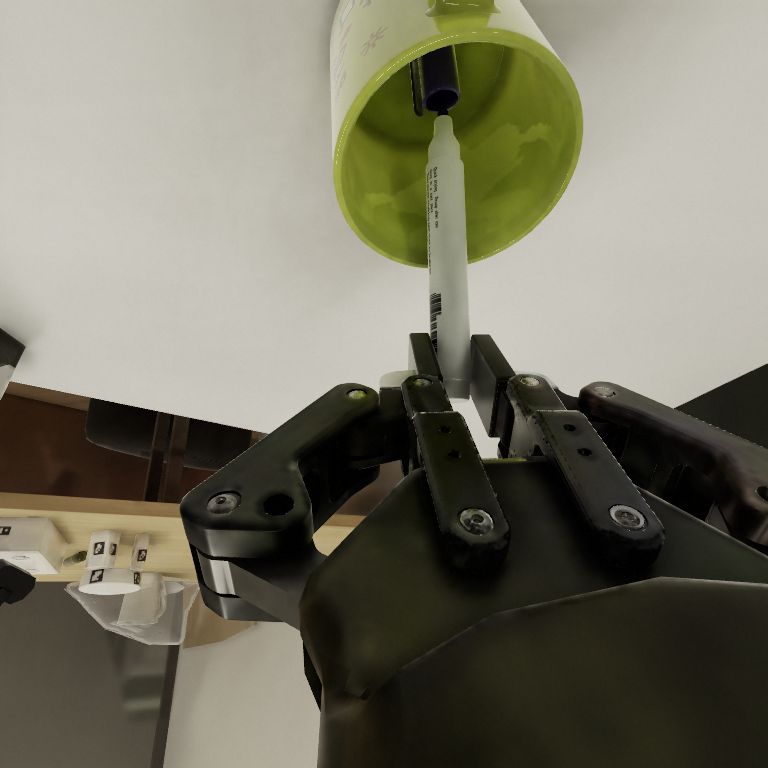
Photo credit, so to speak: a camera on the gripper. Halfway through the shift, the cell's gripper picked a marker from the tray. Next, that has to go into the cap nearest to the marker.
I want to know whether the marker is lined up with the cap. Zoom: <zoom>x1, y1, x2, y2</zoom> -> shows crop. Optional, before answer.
<zoom>380, 50, 480, 150</zoom>
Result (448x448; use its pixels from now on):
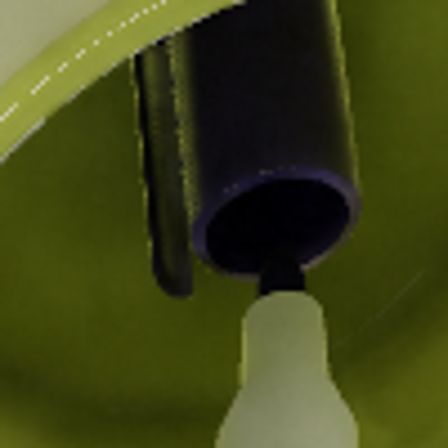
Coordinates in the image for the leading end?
(280, 248)
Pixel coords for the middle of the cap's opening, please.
(276, 228)
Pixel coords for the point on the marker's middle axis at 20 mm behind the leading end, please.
(286, 443)
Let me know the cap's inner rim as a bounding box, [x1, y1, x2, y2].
[204, 178, 349, 275]
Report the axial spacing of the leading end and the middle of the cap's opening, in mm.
2.1 mm
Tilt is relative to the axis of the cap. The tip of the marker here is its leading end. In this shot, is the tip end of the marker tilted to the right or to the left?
It's tilted to the right.
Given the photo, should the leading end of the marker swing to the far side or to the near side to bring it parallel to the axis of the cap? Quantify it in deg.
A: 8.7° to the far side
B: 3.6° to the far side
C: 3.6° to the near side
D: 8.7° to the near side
D
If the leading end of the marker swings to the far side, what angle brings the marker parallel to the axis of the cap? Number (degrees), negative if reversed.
-8.7
